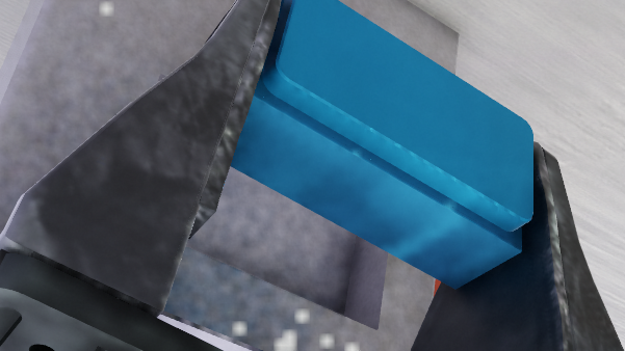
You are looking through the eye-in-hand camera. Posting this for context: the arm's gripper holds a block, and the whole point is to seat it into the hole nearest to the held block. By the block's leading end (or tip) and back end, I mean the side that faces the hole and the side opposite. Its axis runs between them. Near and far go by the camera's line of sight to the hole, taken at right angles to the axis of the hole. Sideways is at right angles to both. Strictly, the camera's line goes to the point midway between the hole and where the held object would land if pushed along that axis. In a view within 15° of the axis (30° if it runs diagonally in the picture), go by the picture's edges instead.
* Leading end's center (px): (344, 161)
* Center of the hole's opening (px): (271, 204)
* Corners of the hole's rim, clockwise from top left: (160, 73), (395, 196), (378, 330), (115, 215)
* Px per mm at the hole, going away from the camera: 3.5
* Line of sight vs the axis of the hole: 38°
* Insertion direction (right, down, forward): [-0.57, 0.36, 0.74]
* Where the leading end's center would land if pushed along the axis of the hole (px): (277, 198)
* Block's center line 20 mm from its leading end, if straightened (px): (408, 126)

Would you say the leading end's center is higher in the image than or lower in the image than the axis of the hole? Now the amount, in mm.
Higher, 0.5 mm

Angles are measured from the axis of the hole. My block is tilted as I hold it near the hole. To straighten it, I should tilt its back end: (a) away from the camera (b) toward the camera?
b

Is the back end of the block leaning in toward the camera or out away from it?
away

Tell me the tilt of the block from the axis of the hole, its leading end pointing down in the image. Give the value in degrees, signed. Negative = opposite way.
8

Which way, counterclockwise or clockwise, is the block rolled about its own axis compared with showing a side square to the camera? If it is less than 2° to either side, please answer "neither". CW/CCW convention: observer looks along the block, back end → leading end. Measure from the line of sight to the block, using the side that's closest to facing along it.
Counterclockwise

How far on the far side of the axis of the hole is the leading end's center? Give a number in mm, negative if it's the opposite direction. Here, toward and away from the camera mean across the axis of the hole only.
2.3

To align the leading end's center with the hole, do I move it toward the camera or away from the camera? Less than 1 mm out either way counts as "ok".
Toward

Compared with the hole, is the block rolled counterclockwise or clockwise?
Clockwise

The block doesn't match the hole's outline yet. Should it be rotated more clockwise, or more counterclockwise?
It should be rotated more counterclockwise.
